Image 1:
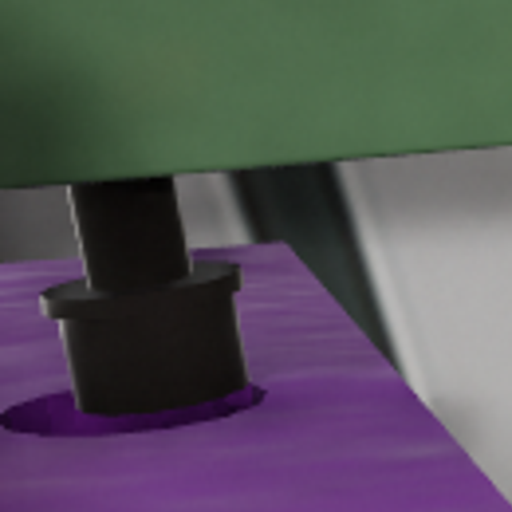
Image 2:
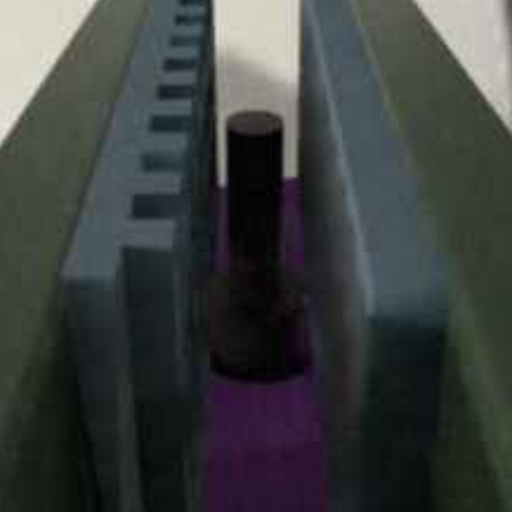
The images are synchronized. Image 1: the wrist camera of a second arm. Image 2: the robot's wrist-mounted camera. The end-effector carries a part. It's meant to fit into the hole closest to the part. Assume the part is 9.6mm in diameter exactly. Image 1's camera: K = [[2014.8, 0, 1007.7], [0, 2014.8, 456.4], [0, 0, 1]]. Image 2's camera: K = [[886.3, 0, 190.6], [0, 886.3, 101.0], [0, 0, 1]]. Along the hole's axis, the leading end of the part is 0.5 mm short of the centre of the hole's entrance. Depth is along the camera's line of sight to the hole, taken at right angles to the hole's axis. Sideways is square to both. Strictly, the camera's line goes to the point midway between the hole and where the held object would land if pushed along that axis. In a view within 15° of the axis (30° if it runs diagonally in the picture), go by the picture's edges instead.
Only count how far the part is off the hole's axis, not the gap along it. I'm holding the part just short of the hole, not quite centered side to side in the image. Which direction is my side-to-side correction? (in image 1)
Leftward.

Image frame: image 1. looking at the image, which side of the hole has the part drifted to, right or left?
right
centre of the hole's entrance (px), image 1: (134, 405)
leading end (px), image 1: (165, 394)
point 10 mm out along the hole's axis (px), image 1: (108, 211)
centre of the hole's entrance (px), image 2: (256, 334)
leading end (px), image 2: (255, 341)
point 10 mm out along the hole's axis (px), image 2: (257, 250)
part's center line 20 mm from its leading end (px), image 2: (254, 153)
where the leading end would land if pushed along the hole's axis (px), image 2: (255, 346)
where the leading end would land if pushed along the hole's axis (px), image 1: (166, 404)
